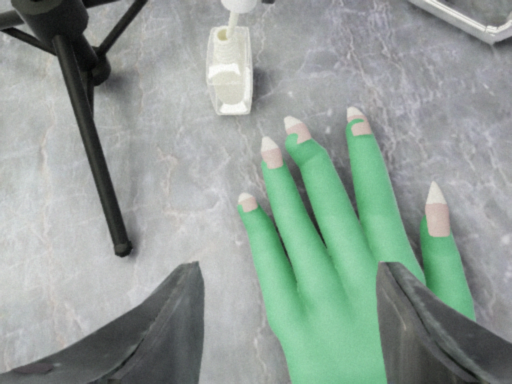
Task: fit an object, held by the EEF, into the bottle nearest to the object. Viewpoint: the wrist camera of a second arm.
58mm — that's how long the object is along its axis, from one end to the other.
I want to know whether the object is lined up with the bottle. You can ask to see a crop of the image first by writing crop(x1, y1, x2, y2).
crop(180, 0, 280, 100)
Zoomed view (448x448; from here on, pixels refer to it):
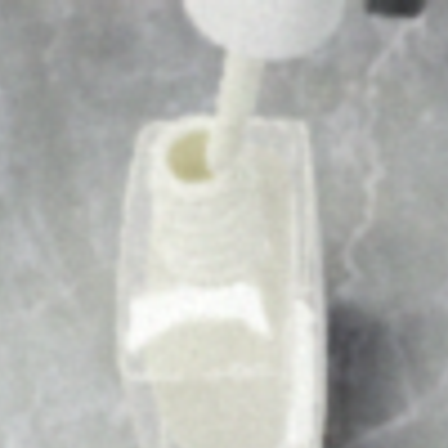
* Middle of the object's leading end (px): (220, 167)
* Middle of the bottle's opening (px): (198, 155)
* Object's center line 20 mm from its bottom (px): (249, 42)
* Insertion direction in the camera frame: [0.09, 0.37, 0.92]
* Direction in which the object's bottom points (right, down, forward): [-0.19, 0.34, 0.92]
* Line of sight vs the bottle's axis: 39°
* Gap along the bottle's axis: 2 mm
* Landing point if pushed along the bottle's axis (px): (222, 178)
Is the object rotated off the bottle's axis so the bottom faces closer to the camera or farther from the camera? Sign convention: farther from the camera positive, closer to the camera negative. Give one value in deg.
5
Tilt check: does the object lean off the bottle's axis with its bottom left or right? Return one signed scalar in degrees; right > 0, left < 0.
-16
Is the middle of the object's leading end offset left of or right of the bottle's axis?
Right
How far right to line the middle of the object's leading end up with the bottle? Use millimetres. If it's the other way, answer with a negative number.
-2
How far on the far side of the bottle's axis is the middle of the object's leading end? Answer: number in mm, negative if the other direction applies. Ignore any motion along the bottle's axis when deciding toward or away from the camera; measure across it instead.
-4
